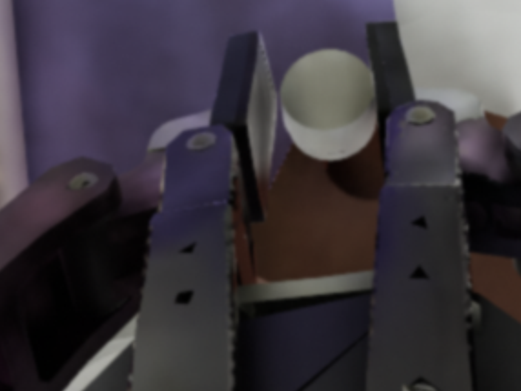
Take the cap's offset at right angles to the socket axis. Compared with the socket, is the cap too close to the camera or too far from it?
Too far
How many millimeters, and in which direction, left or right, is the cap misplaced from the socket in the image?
8 mm, left
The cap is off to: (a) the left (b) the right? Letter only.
a
